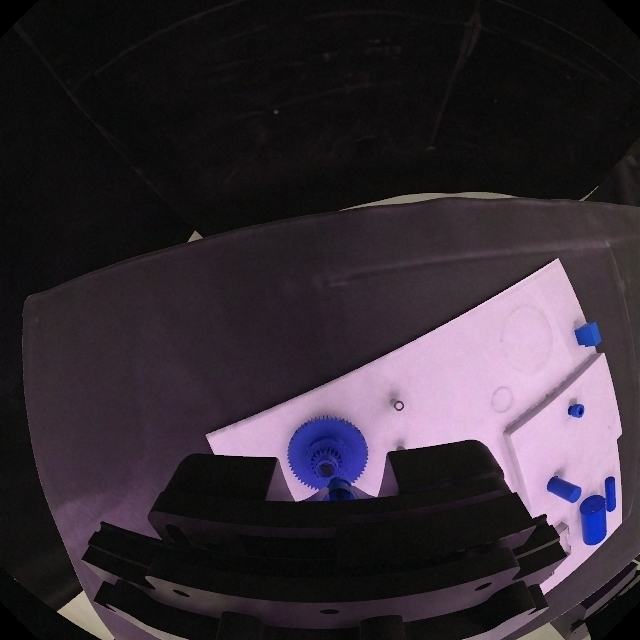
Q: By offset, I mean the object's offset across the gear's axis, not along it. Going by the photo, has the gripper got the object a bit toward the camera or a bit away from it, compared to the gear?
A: A bit away from the camera, 1.5 mm.

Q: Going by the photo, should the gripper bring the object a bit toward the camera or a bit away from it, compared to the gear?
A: A bit toward the camera, 1.5 mm.

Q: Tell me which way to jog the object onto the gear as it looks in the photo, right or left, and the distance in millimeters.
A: Left, 8.2 millimeters

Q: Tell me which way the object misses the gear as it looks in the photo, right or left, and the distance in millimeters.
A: Right, 8.2 millimeters

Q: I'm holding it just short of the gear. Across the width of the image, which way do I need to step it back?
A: To the left.
